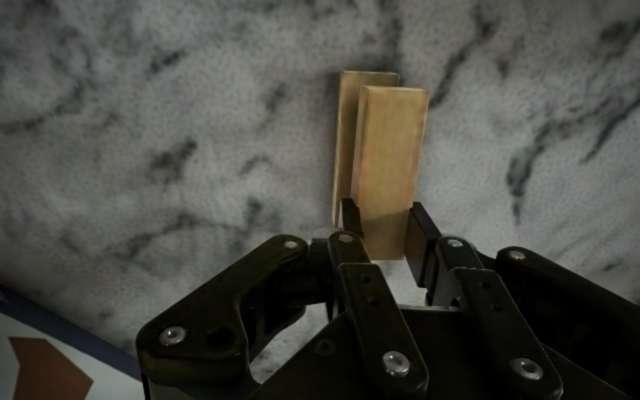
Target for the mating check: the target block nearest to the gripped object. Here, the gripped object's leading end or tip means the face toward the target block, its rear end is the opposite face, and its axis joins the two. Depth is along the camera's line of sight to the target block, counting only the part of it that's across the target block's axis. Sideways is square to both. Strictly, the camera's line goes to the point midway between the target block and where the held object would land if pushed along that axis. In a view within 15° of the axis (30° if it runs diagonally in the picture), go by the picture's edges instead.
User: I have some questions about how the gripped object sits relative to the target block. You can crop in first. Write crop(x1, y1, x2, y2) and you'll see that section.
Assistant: crop(230, 0, 560, 330)
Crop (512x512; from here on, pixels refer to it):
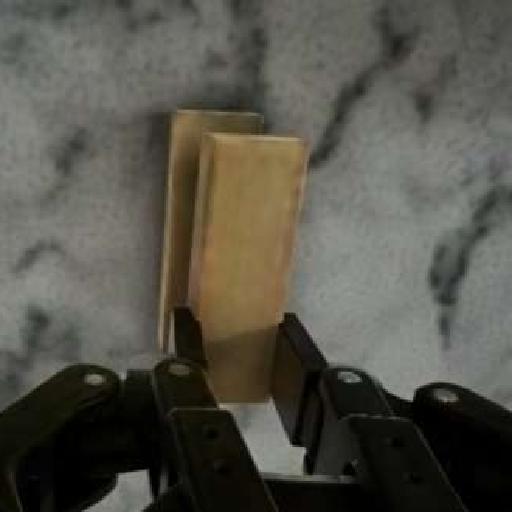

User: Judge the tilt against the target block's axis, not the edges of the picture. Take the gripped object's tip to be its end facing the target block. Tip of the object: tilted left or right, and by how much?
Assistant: Left by 3°

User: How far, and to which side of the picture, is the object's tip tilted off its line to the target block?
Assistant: 3° to the left

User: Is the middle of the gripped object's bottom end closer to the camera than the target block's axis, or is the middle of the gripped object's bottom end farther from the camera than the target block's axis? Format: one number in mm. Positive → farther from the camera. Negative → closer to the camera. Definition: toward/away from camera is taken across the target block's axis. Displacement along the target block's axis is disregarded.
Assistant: 6.9

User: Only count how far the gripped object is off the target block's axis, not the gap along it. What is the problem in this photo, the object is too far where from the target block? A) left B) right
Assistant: B

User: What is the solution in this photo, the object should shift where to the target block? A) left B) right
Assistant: A

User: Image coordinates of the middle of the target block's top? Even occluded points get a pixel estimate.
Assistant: [208, 244]

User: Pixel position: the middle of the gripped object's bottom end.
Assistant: [231, 267]

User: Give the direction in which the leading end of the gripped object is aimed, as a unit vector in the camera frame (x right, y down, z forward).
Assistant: [-0.10, -0.37, 0.92]

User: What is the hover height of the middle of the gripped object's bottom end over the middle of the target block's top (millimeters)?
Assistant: 8.2 mm
